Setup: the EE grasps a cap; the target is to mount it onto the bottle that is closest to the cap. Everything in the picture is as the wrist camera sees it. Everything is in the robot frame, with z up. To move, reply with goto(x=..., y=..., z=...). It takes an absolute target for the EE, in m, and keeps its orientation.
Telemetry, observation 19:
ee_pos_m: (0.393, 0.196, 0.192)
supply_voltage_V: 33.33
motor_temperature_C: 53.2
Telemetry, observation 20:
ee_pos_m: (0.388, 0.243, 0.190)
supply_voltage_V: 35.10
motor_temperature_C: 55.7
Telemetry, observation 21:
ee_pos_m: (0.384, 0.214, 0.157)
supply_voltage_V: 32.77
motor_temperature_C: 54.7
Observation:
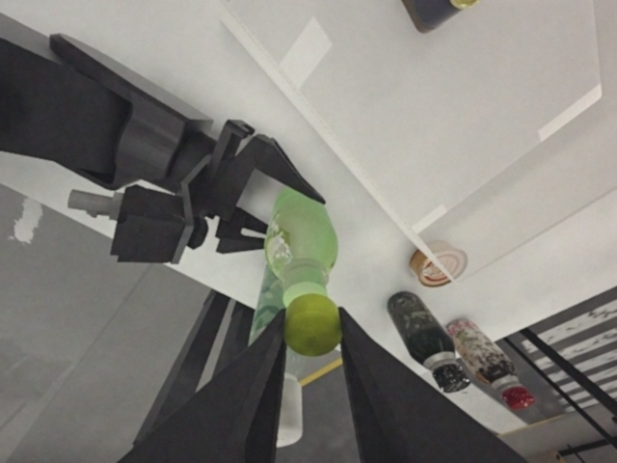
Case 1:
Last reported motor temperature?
54.7 C
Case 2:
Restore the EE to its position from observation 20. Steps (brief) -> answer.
Now at (0.384, 0.214, 0.157)
Move by (0.004, 0.029, 0.033)
x: 0.384 + 0.004 = 0.388
y: 0.214 + 0.029 = 0.243
z: 0.157 + 0.033 = 0.190
Answer: goto(x=0.388, y=0.243, z=0.190)
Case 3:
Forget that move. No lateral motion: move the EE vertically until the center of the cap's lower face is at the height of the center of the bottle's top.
goto(x=0.384, y=0.214, z=0.151)
